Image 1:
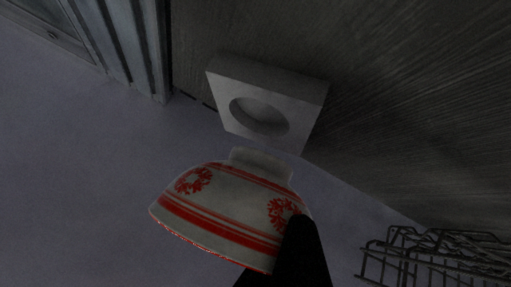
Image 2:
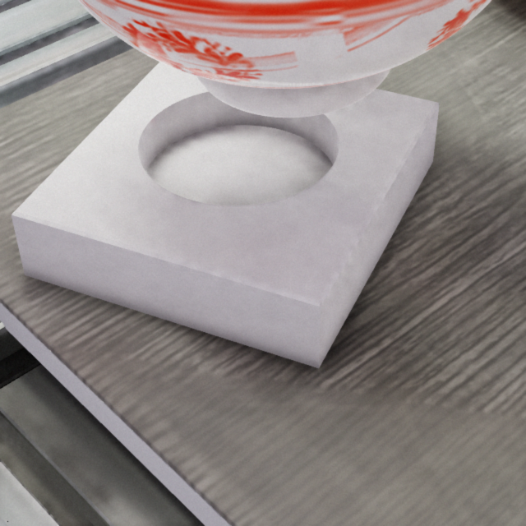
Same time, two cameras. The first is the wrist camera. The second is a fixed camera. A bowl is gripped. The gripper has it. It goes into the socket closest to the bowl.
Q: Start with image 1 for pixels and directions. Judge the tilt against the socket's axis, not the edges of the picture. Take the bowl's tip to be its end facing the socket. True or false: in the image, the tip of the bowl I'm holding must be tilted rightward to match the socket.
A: True
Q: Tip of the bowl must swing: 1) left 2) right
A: 2
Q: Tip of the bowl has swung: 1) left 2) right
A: 1
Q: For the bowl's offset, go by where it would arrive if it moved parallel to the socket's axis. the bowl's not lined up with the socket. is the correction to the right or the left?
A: to the left
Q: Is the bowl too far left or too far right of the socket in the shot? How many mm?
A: Right, 16 mm
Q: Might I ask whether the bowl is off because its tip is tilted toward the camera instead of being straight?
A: Yes
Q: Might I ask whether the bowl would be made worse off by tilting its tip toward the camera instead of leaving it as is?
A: Yes
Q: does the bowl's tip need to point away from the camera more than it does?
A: yes
